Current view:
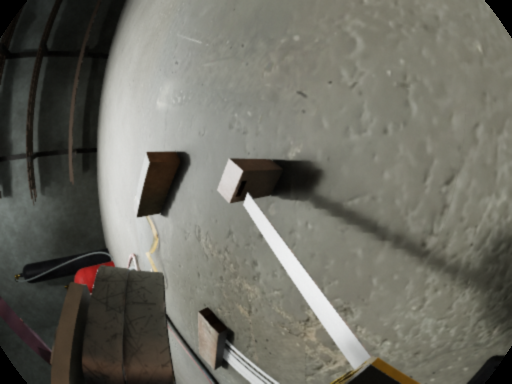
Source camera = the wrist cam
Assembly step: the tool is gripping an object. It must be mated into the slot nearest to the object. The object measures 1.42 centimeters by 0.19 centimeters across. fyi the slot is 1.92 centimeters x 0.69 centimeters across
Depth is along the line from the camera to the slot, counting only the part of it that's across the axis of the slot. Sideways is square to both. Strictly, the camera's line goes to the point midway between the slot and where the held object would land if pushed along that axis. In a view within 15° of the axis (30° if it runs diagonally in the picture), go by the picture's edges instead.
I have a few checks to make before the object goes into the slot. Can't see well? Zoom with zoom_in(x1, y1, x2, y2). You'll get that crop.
zoom_in(200, 140, 300, 240)
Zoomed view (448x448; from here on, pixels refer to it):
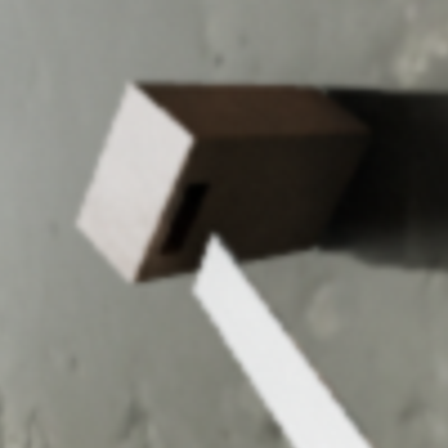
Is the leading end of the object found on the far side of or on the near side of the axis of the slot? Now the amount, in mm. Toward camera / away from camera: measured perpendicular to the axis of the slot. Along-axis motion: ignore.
5.7 mm to the far side
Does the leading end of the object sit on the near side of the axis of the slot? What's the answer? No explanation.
no
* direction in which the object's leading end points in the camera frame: [-0.38, -0.47, 0.80]
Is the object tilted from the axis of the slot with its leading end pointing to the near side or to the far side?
far side
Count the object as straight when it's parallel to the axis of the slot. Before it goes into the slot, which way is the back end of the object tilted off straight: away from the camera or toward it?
The back end is tilted 24° toward the camera.
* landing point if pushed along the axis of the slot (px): [183, 240]
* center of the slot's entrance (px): [184, 219]
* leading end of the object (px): [206, 263]
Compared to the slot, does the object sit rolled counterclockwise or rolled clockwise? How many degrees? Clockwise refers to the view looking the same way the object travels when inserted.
Hard to tell from this view: probably between 24 degrees clockwise and 6 degrees counterclockwise. I'd look again from closer, or from another side.
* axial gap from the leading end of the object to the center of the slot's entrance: 8.5 mm
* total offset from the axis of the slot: 6.7 mm
